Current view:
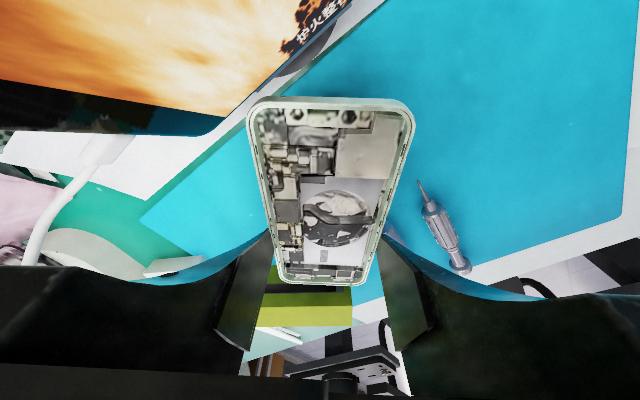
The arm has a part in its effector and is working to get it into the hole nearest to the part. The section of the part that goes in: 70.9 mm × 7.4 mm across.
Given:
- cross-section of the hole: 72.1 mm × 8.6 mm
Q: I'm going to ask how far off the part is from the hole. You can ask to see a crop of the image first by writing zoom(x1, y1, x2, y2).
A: zoom(160, 50, 440, 330)
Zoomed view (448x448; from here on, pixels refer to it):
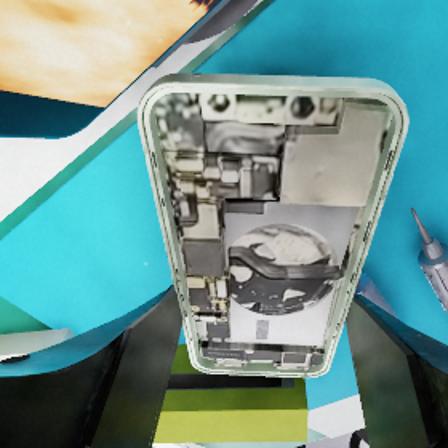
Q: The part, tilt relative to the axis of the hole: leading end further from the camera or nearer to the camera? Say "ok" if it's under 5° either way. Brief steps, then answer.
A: Leading end at (259, 369)
50 mm back along its center line: (262, 313)
If it were straight, that would be at (251, 304)
The difference has a component of 10.1 px nearer to the camera
At about 1.7 px/mm, that's 10.1 / 1.7 = 5.9 mm
Its back end leans asin(5.9 / 50) = 7° that way, so its leading end points further from the camera
Answer: further
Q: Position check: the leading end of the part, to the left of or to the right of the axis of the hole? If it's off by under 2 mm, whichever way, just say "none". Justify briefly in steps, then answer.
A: Leading end at (259, 369), hole at (217, 380)
Gap along the axis ≈ 11.0 mm
Pushed straight in, it lands at (260, 381)
Its miss has a component of 42.5 px to the right
Scale that way ≈ 1.8 px/mm
Offset = 42.5 / 1.8 = 23.6 mm
Answer: right
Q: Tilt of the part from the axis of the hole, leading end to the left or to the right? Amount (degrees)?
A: left, 4°
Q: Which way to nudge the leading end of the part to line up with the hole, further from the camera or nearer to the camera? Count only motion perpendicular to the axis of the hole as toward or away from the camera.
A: further
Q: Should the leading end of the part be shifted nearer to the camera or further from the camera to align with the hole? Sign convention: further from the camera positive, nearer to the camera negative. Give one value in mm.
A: +6.1
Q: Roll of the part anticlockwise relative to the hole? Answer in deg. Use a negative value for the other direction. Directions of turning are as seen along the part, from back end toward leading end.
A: -1
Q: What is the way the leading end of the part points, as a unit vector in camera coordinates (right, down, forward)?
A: [-0.02, 0.75, 0.67]
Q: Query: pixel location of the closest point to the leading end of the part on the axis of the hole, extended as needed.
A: (214, 369)
